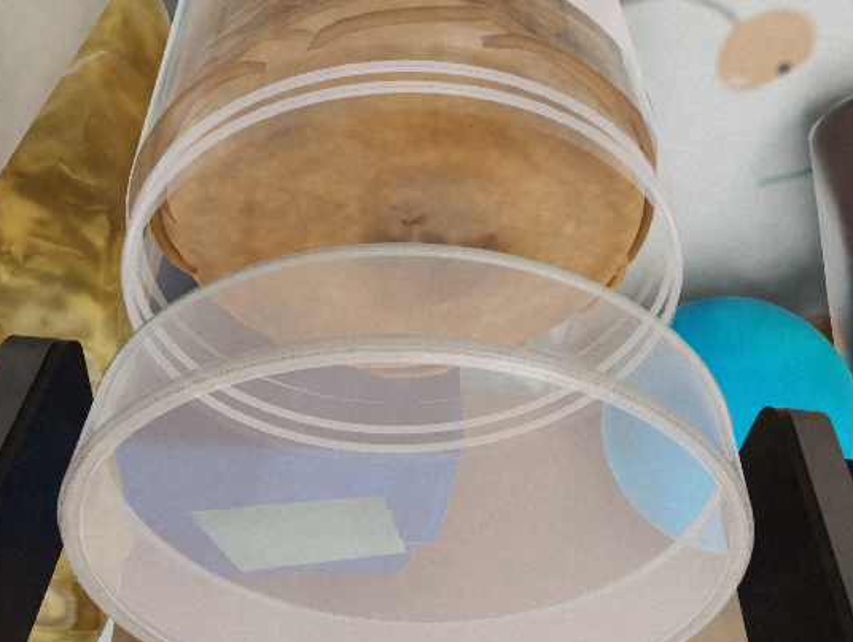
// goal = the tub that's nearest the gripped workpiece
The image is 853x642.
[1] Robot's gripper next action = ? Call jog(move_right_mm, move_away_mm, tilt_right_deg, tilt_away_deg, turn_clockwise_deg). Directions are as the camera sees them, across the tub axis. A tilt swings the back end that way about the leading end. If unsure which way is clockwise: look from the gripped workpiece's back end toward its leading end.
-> jog(-0.2, -5.7, 4, 5, 0)
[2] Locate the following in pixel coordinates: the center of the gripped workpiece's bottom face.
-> (418, 476)
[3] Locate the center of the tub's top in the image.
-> (411, 310)
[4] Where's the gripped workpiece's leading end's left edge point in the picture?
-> (101, 472)
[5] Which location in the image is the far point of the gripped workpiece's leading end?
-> (420, 622)
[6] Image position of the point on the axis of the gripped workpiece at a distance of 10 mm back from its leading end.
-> (414, 542)
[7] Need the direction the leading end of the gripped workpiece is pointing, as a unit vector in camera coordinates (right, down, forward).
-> [-0.01, -0.69, 0.73]
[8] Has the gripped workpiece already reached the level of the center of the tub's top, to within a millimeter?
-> no
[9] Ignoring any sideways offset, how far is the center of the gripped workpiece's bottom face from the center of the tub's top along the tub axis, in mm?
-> 24.2 mm
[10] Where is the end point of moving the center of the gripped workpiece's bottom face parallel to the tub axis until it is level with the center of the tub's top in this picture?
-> (413, 334)
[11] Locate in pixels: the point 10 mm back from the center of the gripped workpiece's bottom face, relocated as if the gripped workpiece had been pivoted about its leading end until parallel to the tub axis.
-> (420, 545)
